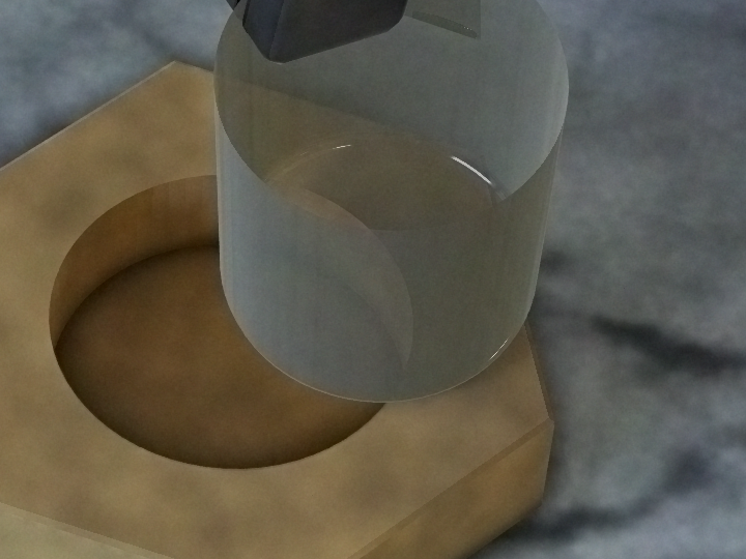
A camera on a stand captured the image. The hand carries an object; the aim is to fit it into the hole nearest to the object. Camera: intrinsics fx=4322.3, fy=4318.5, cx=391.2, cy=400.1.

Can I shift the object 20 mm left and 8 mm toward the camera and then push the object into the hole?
No. Swing the object's top 6° away from the camera, pivoting on its lower end. Then make that move, and push it straight in.
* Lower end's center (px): (378, 271)
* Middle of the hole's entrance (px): (231, 318)
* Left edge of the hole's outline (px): (49, 303)
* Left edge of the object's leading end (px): (221, 260)
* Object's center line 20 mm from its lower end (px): (383, 193)
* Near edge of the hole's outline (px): (217, 468)
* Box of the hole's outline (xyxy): [50, 175, 412, 468]
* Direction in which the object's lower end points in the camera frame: [-0.04, 0.49, 0.87]
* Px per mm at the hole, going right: 7.3
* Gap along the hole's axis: 3 mm
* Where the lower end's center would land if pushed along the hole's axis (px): (377, 283)
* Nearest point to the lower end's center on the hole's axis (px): (232, 306)
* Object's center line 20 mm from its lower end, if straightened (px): (387, 181)
